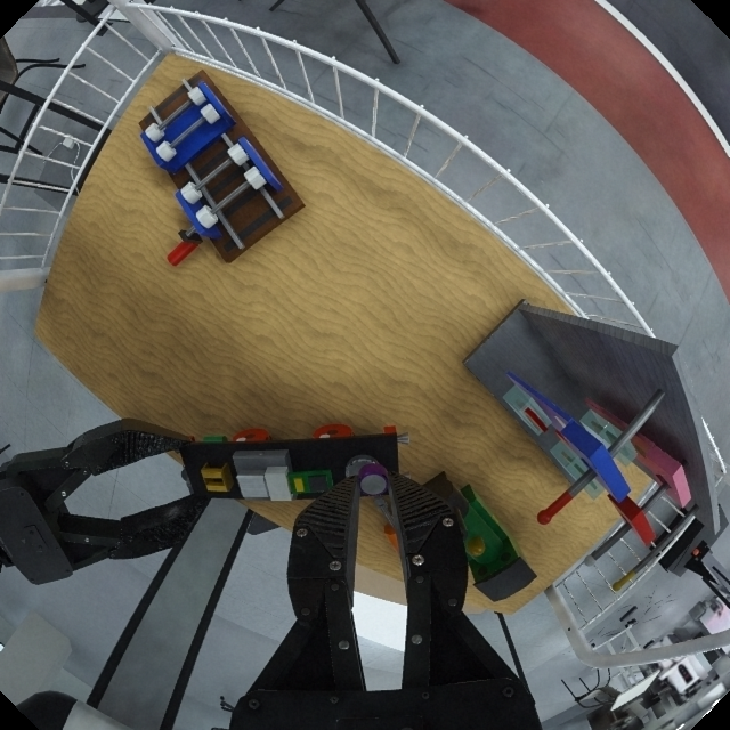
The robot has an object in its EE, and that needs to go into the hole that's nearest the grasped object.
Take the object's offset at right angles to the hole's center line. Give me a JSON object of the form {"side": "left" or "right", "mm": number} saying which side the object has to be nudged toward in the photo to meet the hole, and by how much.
{"side": "left", "mm": 6.1}
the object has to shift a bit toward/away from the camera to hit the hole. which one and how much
away, 9.6 mm
